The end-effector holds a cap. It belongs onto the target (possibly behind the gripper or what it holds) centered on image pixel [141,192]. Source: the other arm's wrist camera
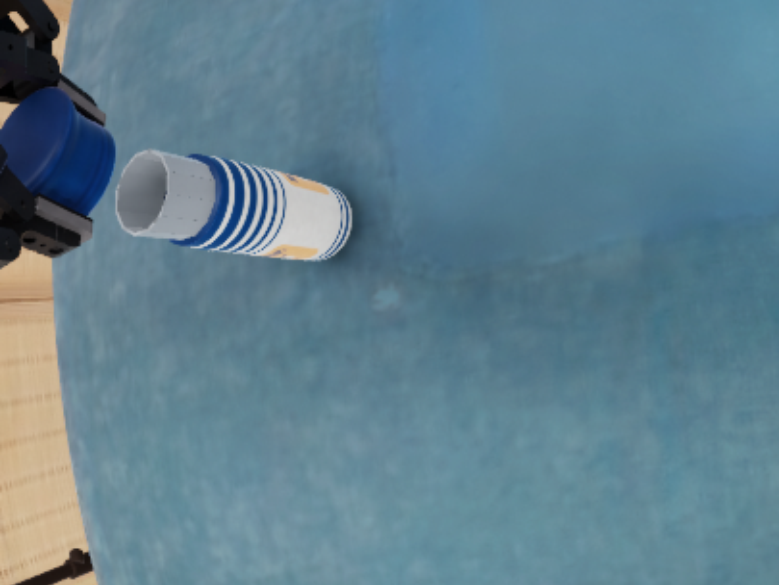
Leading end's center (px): (76, 176)
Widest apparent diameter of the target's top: 88 px
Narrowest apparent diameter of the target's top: 51 px
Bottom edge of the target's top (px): (132, 235)
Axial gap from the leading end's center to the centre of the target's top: 40.6 mm
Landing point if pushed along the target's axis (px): (138, 186)
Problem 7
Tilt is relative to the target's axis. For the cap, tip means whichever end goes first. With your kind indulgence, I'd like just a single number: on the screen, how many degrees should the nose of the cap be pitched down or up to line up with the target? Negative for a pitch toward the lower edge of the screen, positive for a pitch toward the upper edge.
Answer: +16°
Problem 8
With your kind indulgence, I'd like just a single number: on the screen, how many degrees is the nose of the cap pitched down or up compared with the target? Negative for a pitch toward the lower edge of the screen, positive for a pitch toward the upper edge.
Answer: -16°
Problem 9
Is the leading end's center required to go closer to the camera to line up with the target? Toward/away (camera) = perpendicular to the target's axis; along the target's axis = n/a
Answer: Yes
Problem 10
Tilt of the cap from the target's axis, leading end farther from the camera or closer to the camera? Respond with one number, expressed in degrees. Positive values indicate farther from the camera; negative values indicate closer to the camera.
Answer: 6
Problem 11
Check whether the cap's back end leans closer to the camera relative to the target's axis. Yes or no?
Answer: Yes
